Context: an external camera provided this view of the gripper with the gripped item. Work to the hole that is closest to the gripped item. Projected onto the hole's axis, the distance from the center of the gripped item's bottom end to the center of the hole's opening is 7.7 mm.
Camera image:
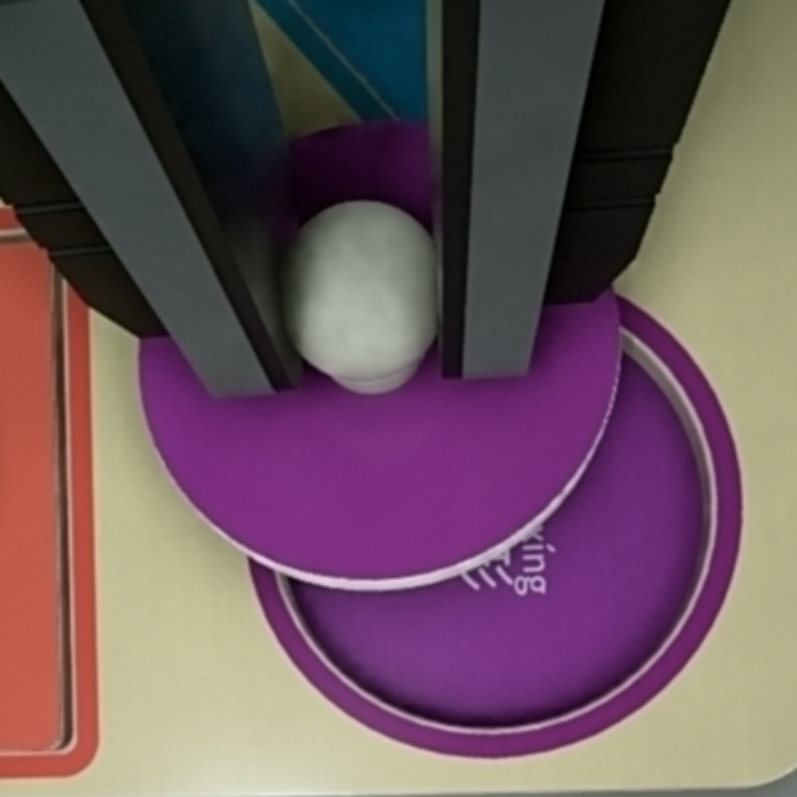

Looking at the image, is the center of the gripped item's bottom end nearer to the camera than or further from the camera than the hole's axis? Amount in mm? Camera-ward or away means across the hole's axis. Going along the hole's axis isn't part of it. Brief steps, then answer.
Leading end at (377, 361), hole at (486, 509)
Gap along the axis ≈ 7.7 mm
Pushed straight in, it lands at (385, 391)
Its miss has a component of 134.1 px further from the camera
Scale that way ≈ 9.98 px/mm
Offset = 134.1 / 9.98 = 13.4 mm
Answer: further, 13.4 mm
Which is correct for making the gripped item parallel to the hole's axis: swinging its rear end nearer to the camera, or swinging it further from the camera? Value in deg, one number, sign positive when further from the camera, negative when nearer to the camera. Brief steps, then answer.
If it were straight, the gripped item would be seen about 23° from end-on
It's seen about 28° from end-on
Its rear end leans 28 - 23 = 5° further from the camera, so its leading end points nearer to the camera
Answer: -5
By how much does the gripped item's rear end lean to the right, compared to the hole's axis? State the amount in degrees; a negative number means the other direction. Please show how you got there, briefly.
Leading end at (377, 361)
10 mm back along its center line: (363, 299)
If it were straight, that would be at (362, 311)
The difference has a component of 2.9 px to the right
At about 12.69 px/mm, that's 2.9 / 12.69 = 0.2 mm
Its rear end leans asin(0.2 / 10) = 1° that way, so its leading end points to the left
Answer: +1
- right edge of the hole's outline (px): (711, 471)
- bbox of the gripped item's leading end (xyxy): [151, 145, 614, 590]
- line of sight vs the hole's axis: 12°
